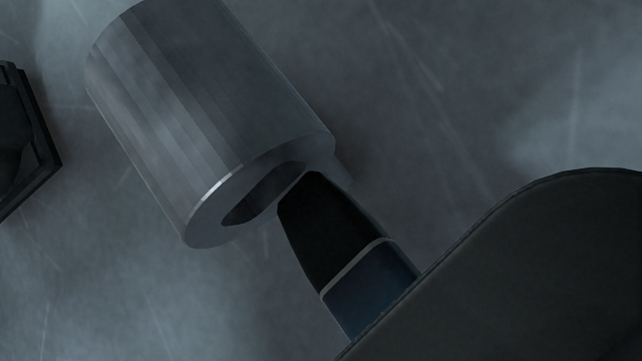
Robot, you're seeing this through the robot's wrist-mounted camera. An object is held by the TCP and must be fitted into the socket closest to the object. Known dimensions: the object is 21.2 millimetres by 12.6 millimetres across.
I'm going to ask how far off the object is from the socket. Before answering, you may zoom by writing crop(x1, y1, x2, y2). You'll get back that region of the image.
crop(150, 81, 430, 361)
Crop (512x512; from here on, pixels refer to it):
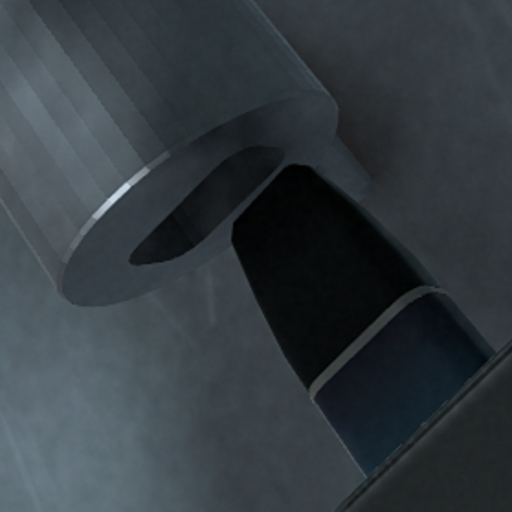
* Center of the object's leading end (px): [267, 197]
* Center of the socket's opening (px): [208, 207]
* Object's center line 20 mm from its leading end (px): [347, 303]
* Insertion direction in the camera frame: [-0.59, -0.76, 0.28]
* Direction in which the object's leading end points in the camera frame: [-0.55, -0.68, 0.49]
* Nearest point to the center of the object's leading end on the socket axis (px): [219, 222]
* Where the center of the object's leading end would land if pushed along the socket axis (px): [256, 182]
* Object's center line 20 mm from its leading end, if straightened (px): [352, 310]
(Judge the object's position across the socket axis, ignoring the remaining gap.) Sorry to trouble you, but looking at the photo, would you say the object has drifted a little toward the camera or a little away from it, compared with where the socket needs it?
away
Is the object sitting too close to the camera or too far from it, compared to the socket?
Too far
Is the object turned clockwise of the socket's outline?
Yes.
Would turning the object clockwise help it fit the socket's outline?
No.
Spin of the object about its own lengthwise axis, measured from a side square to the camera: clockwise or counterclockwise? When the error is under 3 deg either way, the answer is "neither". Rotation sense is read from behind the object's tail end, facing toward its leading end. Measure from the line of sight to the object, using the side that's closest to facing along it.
Counterclockwise
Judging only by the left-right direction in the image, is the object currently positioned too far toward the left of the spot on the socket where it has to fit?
No
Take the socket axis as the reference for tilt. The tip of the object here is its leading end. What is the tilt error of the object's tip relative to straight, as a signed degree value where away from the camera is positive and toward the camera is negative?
+13°
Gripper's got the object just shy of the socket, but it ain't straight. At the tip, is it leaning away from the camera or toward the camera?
Away
